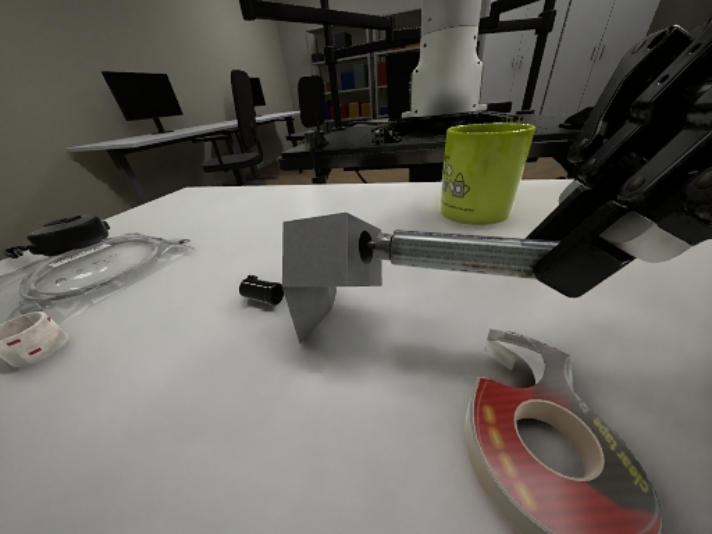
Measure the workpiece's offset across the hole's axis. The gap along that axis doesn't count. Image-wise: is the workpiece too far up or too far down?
Too far up
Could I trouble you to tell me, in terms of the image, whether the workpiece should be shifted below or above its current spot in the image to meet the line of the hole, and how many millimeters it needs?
Below, 2 mm
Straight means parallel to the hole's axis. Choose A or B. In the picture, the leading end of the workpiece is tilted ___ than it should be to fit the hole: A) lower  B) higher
B
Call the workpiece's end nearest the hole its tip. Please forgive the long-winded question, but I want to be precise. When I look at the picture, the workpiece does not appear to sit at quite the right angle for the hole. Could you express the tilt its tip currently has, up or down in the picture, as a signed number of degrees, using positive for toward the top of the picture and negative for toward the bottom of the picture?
+9.2°
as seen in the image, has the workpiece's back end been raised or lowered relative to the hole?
it's been lowered.
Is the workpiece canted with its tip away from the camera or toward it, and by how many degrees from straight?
Tip toward the camera, 13.7°
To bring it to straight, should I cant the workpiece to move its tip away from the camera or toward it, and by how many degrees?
Tip away from the camera, 13.7°
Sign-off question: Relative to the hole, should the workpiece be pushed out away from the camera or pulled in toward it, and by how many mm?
Out away from the camera, 5 mm
